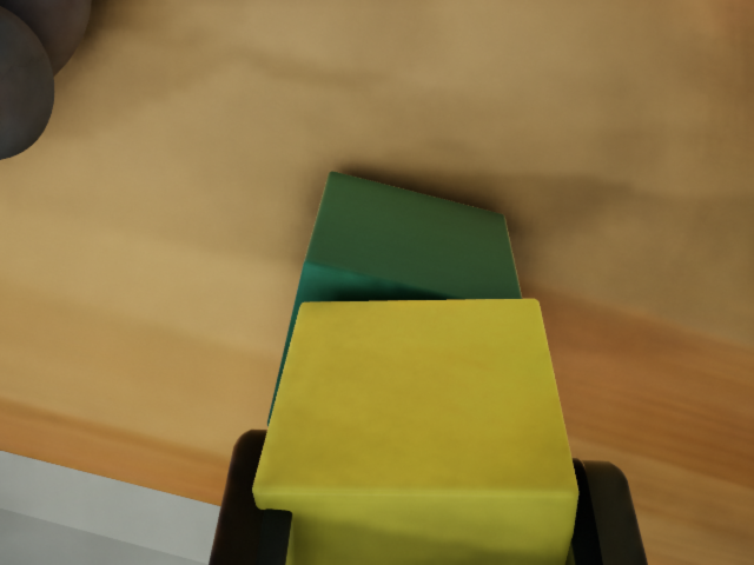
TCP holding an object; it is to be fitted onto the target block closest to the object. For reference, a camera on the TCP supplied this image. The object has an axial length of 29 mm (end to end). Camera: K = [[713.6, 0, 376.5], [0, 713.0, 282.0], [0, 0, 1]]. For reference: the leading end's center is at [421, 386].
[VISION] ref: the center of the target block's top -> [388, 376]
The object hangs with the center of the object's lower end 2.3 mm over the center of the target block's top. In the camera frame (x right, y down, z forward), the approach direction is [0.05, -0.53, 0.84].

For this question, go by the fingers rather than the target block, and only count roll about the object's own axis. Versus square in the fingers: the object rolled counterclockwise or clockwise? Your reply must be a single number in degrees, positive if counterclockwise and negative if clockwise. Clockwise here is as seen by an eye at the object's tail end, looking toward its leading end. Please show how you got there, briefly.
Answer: Across its leading end, its midline runs from [313, 386] to [532, 385]
Square in the fingers, that would run from [312, 378] to [530, 394]
So it's rolled about 6° counterclockwise
=> 6

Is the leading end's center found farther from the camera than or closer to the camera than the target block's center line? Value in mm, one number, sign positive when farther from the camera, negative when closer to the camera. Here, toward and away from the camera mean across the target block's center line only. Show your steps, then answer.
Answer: Leading end at [421, 386], target block at [388, 376]
Gap along the axis ≈ 2.3 mm
Pushed straight on, it lands at [421, 375]
Its miss has a component of 2.9 px closer to the camera
Scale that way ≈ 5.72 px/mm
Offset = 2.9 / 5.72 = 0.5 mm
=> -0.5

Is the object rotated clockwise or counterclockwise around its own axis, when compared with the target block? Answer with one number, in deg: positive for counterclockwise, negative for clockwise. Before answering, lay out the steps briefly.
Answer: Across its leading end, its midline runs from [313, 386] to [532, 385]
Matched to the target block, that would run from [314, 361] to [525, 410]
So it's rolled about 18° counterclockwise
=> 18

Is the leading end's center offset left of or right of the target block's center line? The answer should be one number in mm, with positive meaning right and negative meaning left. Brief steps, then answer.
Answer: Leading end at [421, 386], target block at [388, 376]
Gap along the axis ≈ 2.3 mm
Pushed straight on, it lands at [421, 375]
Its miss has a component of 33.1 px right
Scale that way ≈ 7.39 px/mm
Offset = 33.1 / 7.39 = 4.5 mm
=> 4.5

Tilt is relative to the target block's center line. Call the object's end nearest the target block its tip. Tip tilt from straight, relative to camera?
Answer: 2° toward the camera.

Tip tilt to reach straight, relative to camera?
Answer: 2° away from the camera.

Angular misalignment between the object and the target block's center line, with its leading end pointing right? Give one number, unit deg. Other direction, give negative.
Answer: 1
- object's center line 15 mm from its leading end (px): [419, 475]
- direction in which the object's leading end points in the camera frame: [0.06, -0.56, 0.83]
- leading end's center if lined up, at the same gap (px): [387, 388]
